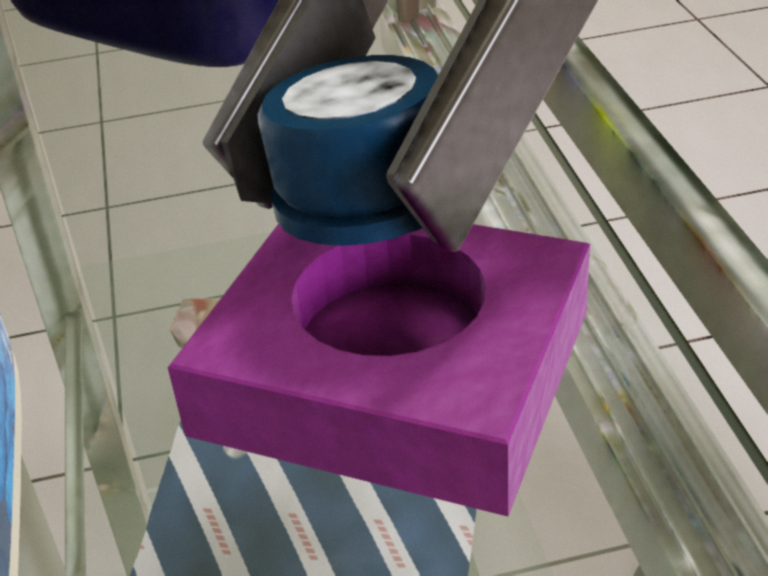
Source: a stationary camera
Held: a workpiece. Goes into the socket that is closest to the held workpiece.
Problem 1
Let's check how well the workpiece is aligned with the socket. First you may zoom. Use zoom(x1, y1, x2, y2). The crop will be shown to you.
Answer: zoom(200, 30, 600, 430)
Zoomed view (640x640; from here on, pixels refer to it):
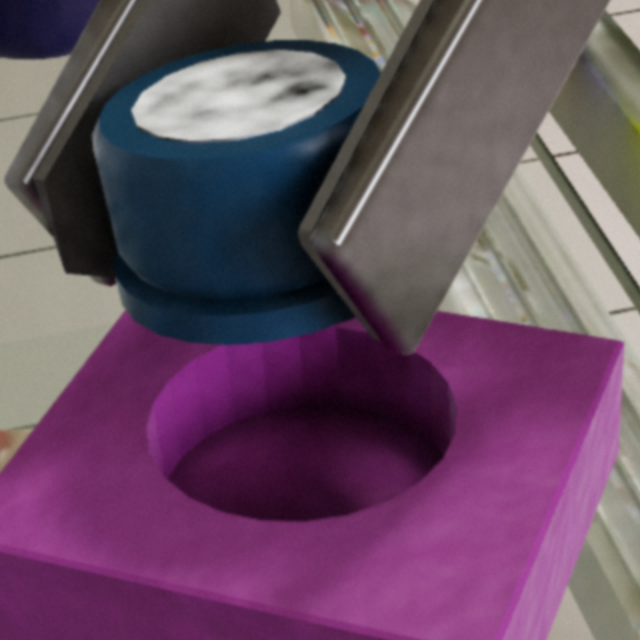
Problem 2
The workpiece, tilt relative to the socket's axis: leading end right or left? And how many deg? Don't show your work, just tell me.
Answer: Right, 5°
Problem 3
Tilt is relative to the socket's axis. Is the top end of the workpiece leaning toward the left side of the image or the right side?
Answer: Left side
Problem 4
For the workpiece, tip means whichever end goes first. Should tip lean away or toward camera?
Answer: away
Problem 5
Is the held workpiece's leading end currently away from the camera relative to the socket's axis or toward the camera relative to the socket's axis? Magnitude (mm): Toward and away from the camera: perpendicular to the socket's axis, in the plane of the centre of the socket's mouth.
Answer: Away, 4.9 mm
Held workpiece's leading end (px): x=270, y=264
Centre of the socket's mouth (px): x=301, y=417
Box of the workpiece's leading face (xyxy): [119, 193, 424, 345]
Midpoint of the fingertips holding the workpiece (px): x=204, y=262
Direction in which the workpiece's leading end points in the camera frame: [0.16, 0.83, 0.53]
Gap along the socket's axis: 23.1 mm
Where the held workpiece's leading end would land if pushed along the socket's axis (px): x=283, y=397
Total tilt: 8°
